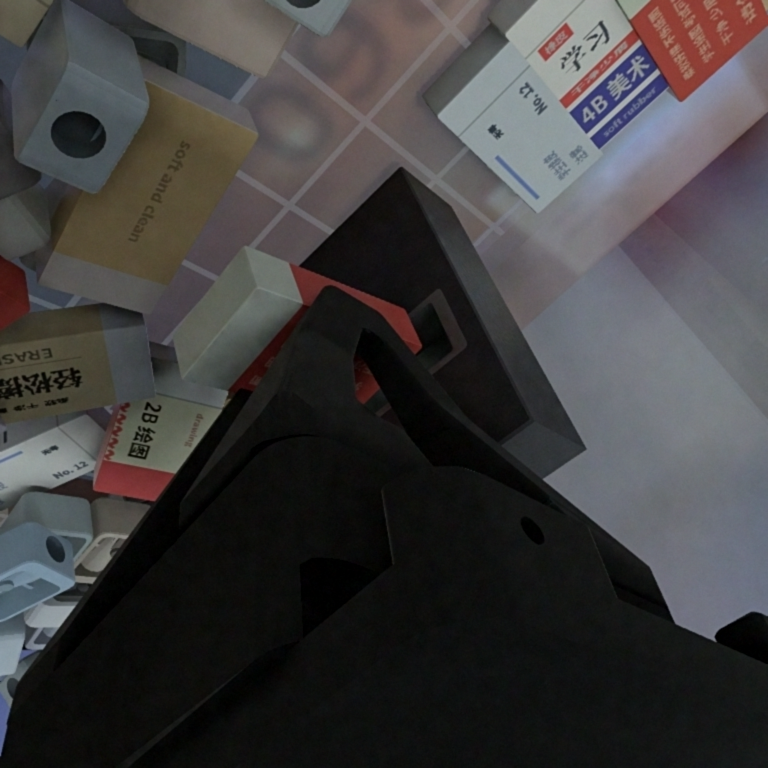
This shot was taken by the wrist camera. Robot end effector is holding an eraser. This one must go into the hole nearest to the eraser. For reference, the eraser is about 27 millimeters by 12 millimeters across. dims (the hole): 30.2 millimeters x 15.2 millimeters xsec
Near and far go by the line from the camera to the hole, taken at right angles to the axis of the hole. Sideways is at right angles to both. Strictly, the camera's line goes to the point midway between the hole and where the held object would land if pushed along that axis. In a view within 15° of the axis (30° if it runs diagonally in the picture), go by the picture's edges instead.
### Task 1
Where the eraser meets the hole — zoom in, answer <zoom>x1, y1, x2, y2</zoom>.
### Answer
<zoom>170, 200, 550, 580</zoom>
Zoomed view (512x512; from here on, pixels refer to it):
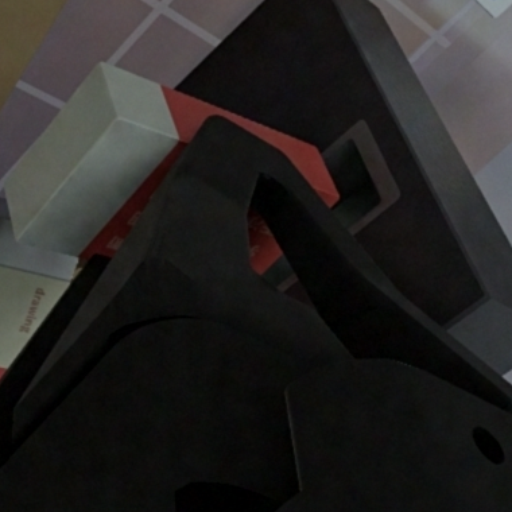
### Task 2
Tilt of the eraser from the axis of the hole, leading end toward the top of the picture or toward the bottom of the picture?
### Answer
up
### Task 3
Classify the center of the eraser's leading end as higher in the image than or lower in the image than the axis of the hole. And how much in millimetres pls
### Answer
2 mm lower
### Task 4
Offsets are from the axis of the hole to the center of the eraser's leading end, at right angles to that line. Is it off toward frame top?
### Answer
No
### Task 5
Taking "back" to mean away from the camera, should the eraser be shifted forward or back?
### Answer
forward
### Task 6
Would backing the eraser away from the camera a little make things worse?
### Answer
Yes
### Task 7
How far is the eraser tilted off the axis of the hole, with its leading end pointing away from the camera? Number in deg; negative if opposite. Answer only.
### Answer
-1
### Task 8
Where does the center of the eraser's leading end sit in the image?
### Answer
x=278, y=222
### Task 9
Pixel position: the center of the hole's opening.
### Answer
x=302, y=222
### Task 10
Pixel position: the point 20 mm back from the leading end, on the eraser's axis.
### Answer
x=187, y=194
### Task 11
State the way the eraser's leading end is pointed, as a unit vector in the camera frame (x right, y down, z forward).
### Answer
[0.71, 0.21, 0.68]
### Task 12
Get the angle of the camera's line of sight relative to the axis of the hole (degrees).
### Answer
46
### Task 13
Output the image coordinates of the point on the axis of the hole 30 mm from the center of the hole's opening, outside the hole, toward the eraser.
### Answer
x=175, y=158
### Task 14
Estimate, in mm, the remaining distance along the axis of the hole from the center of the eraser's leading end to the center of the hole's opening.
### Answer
4 mm
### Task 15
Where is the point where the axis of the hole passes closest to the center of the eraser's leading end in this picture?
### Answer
x=288, y=215
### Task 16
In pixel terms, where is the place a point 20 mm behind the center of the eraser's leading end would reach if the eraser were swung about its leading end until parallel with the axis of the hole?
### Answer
x=194, y=181
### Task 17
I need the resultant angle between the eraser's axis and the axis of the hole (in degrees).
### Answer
7
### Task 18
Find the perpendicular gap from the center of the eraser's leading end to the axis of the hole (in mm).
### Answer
2
